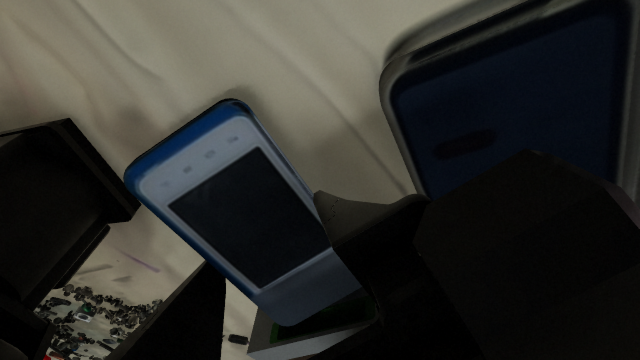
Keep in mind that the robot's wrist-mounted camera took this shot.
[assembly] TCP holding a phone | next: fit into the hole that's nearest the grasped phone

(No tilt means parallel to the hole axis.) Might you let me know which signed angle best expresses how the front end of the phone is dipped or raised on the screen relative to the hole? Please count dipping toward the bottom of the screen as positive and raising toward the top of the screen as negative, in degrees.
+5°
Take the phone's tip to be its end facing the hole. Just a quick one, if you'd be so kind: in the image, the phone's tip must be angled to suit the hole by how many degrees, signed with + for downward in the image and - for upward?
-5°
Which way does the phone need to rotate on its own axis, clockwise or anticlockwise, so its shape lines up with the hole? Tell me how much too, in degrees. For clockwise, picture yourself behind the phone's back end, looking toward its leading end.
18° clockwise
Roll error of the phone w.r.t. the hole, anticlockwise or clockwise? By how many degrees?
18° anticlockwise
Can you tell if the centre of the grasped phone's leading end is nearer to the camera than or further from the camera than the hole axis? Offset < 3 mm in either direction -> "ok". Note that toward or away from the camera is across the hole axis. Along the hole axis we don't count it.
ok
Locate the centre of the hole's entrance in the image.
(318, 320)
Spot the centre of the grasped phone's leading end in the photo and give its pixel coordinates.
(327, 300)
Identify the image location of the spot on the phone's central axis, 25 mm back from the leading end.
(304, 275)
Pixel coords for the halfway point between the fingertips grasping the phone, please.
(269, 227)
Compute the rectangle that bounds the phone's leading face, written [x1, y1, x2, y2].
[289, 271, 368, 328]
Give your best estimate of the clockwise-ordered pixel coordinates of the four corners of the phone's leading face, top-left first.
(289, 314), (363, 271), (368, 284), (291, 328)
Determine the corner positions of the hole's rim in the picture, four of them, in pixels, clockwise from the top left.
(279, 321), (364, 298), (365, 318), (276, 340)
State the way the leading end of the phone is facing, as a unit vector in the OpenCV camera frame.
[0.51, 0.73, 0.45]
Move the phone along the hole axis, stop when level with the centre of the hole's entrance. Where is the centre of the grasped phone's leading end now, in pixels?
(331, 303)
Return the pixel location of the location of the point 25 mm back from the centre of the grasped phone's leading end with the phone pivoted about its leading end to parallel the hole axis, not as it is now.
(302, 278)
